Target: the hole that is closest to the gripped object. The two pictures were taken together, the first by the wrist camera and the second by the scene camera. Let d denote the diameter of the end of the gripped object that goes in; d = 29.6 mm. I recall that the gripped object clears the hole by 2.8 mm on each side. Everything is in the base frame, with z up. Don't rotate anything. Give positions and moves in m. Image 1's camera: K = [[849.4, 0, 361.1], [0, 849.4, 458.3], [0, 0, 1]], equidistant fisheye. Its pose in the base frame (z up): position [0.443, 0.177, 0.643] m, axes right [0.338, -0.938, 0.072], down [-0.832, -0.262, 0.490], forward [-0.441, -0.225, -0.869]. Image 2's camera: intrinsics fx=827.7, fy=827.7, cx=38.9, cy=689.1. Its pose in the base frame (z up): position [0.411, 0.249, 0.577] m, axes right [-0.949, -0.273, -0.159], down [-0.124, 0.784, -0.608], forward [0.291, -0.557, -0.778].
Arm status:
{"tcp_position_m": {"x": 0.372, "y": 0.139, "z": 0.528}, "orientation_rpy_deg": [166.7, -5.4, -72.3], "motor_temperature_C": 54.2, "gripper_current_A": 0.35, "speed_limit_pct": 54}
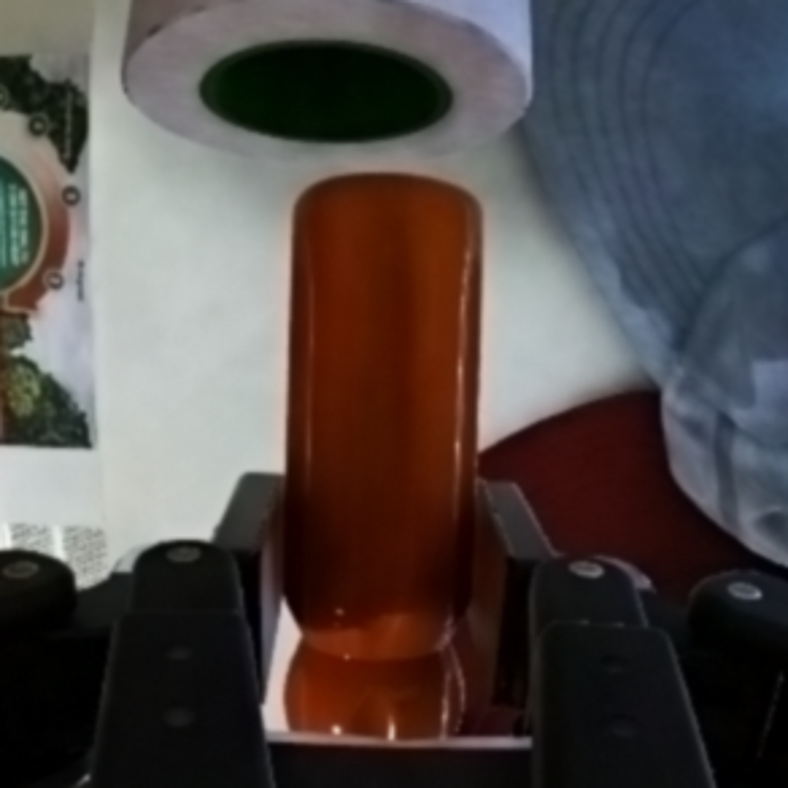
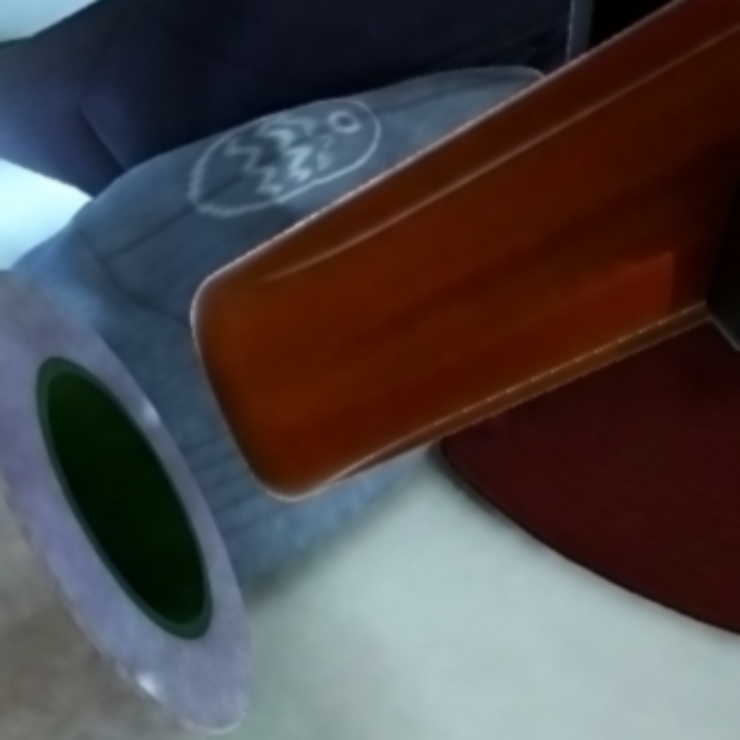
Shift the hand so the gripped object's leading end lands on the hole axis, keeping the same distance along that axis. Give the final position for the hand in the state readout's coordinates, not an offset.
{"x": 0.371, "y": 0.150, "z": 0.530}
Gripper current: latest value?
0.35 A
